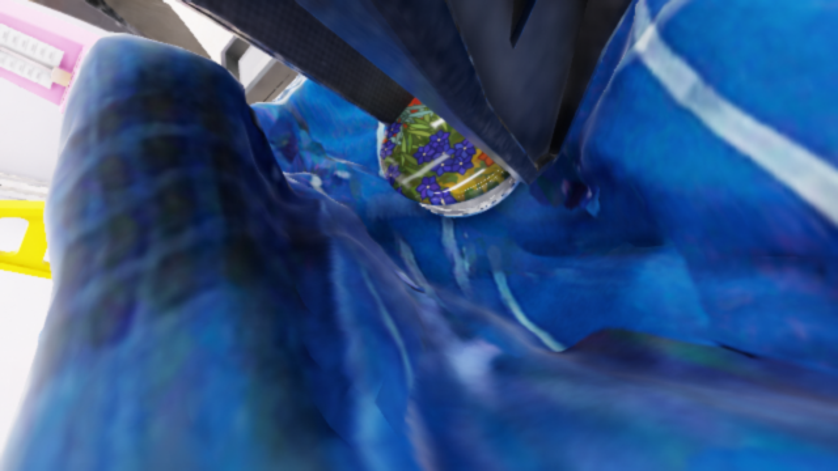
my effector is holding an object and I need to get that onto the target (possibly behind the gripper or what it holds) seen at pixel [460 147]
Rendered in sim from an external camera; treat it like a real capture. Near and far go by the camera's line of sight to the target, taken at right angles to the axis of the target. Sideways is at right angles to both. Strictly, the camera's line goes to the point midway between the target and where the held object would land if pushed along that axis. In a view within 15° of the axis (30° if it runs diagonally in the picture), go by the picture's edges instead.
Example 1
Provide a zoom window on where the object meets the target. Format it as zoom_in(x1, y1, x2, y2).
zoom_in(310, 0, 590, 280)
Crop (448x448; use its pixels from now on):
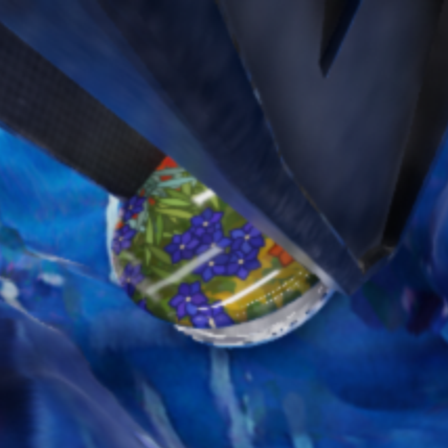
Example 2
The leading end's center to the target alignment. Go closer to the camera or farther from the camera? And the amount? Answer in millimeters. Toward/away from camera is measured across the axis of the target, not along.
1 mm farther
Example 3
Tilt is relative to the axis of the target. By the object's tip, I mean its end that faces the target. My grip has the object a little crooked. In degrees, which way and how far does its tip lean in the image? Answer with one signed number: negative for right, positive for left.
14°
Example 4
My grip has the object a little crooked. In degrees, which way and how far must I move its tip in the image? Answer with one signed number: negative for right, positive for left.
-14°
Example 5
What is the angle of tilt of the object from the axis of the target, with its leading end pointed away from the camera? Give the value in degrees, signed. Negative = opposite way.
-5
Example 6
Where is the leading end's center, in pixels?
(227, 219)
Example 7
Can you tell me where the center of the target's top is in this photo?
(239, 235)
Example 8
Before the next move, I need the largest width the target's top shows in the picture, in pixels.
239
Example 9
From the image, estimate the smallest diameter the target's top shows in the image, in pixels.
187
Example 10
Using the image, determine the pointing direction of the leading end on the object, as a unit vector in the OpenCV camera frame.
[0.37, 0.40, 0.84]
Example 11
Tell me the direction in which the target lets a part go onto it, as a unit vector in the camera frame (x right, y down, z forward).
[0.52, 0.18, 0.83]
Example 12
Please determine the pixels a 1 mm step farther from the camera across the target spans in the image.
4.4
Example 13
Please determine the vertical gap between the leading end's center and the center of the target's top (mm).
6
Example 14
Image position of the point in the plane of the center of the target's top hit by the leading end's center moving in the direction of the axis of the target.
(242, 235)
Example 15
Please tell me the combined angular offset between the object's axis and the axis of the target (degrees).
15
